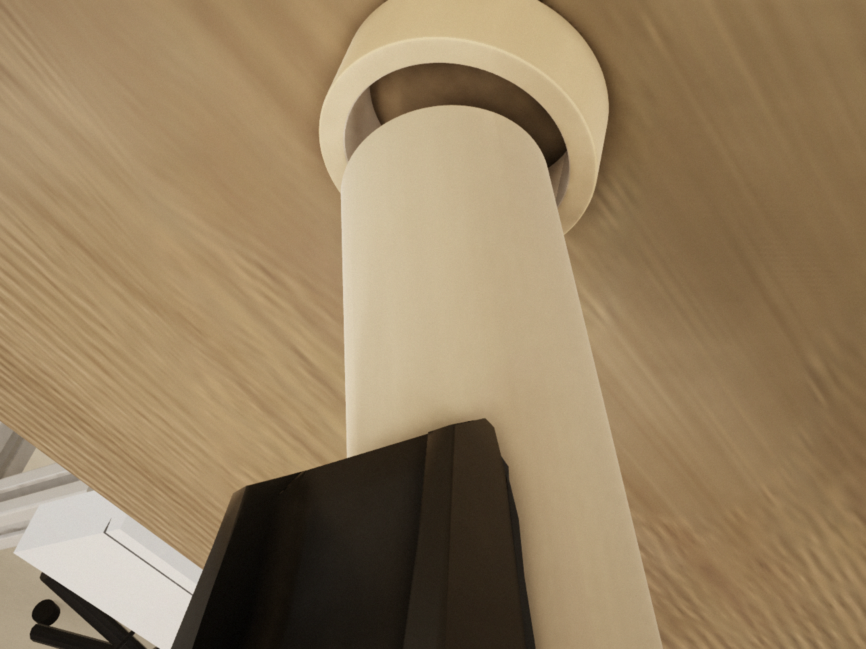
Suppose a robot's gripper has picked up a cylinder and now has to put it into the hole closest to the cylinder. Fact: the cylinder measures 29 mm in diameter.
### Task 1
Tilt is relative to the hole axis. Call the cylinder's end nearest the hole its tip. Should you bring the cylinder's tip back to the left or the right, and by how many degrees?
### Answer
The right, 16°
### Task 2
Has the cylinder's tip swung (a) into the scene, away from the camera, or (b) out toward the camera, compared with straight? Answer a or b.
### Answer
a
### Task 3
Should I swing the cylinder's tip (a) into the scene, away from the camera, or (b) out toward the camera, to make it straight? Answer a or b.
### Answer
b
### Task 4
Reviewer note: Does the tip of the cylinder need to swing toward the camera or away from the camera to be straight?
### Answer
The tip needs to swing 6° toward the camera.
